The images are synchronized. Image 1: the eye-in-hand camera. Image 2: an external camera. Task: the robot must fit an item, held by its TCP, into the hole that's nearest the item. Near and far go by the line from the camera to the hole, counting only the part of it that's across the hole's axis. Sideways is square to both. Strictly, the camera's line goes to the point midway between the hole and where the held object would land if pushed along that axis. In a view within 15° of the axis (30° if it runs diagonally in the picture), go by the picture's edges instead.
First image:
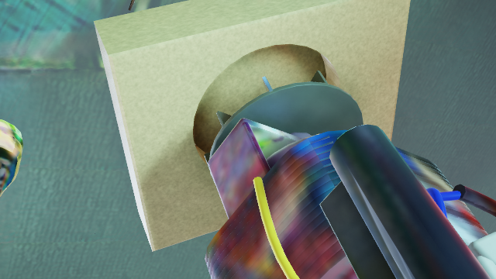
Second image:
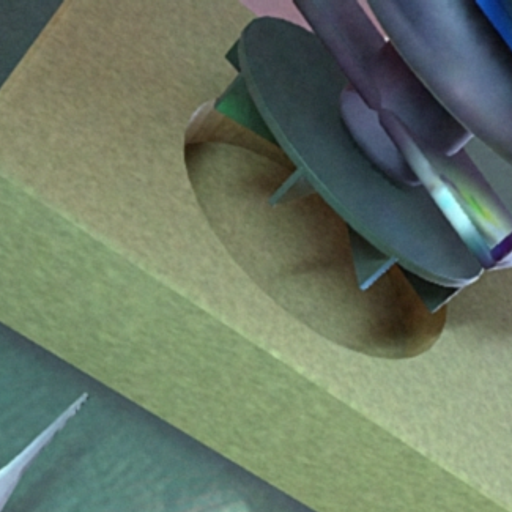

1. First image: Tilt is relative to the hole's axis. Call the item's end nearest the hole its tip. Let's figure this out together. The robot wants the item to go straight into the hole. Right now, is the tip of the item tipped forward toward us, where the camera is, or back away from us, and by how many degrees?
Forward toward us, 3 degrees.

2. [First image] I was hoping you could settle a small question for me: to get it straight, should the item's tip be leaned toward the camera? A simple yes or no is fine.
No

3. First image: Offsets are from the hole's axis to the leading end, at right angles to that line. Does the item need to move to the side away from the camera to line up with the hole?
No

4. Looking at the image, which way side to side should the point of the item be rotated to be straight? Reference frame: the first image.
Left

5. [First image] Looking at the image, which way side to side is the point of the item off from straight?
Right
